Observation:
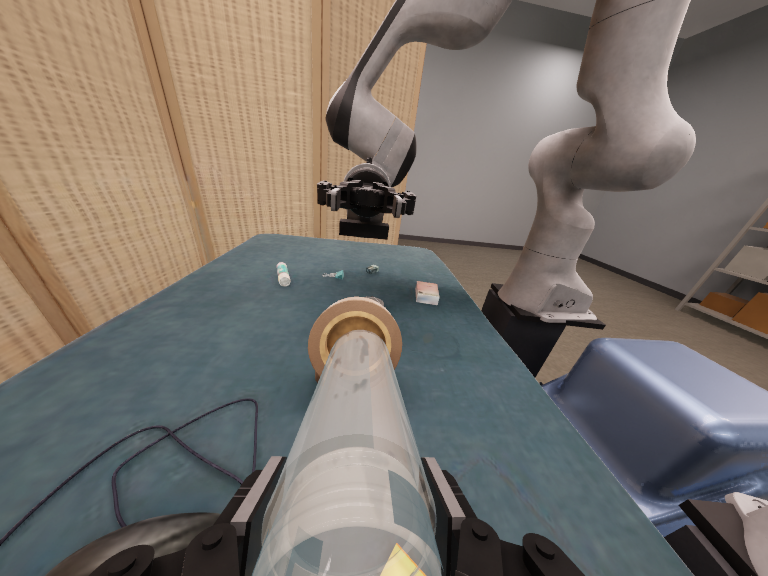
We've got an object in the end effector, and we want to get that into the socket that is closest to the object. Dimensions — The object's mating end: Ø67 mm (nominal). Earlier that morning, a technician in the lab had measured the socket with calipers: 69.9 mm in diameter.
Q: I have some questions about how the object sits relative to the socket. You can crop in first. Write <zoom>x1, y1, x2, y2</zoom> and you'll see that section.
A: <zoom>170, 156, 590, 576</zoom>
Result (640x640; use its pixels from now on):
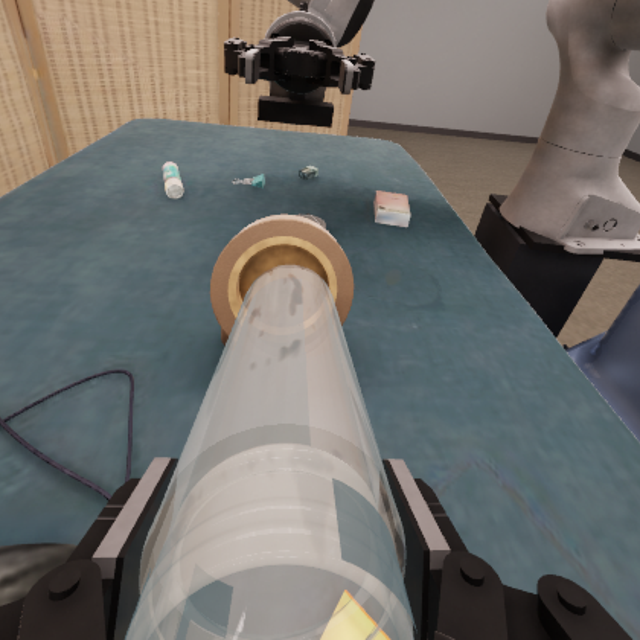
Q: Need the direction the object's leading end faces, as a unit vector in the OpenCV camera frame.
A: [-0.09, -0.09, 0.99]
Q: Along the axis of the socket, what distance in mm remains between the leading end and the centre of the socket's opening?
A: Can't tell exactly at this size: roughly 0 to 12 mm. A closer look would help.
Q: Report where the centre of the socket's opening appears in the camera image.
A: (283, 289)
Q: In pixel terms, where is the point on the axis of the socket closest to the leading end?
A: (283, 291)
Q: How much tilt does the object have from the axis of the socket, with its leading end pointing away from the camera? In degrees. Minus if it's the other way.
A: -1
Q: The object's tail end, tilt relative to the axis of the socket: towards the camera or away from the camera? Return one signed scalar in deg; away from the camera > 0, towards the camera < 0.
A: 1
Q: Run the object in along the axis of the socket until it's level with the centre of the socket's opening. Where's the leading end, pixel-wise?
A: (289, 305)
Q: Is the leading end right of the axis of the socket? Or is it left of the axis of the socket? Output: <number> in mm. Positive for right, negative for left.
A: 5
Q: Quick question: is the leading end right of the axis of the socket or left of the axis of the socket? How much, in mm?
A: 5 mm right
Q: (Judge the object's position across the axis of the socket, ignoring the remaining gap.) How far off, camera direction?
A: 12 mm too far from the camera.
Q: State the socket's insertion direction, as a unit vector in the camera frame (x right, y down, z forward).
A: [-0.09, -0.07, 0.99]
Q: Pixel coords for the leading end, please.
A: (289, 307)
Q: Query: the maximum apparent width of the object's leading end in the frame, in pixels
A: 89
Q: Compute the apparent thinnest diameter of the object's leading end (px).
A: 85
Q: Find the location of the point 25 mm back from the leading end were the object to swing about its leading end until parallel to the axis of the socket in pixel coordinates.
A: (288, 321)
